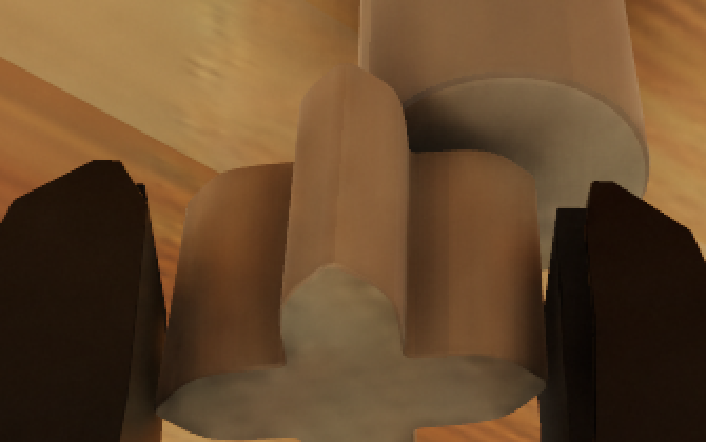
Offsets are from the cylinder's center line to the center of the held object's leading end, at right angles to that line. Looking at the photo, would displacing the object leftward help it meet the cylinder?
No
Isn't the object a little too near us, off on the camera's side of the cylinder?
Yes
